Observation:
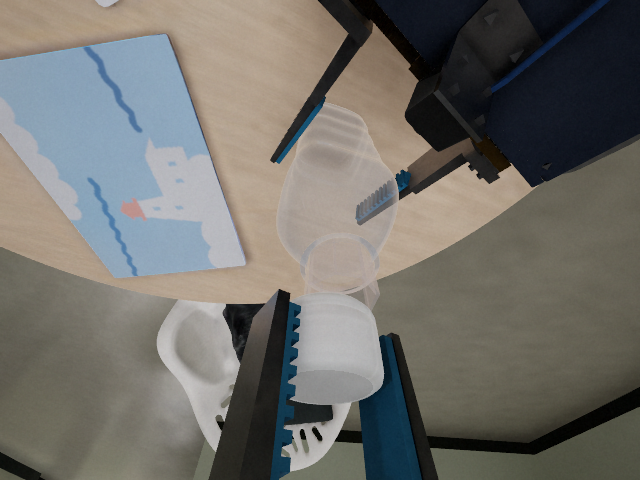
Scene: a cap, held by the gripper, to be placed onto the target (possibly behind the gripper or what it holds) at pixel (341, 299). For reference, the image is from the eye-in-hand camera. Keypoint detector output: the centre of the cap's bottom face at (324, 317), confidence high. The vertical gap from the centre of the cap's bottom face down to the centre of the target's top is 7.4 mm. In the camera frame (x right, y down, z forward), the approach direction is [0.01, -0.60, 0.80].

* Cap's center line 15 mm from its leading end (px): (325, 363)
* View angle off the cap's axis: 59 deg
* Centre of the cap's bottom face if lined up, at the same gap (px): (342, 316)
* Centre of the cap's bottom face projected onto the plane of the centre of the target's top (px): (324, 300)

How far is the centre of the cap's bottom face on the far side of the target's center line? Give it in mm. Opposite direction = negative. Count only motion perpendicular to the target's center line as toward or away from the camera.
1

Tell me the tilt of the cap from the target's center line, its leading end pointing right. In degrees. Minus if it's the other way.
0

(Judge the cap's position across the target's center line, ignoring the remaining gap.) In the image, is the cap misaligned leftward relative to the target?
Yes

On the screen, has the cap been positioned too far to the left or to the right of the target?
It has been positioned too far to the left.

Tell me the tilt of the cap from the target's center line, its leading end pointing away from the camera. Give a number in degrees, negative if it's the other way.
-6

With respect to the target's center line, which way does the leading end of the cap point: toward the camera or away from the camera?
Toward
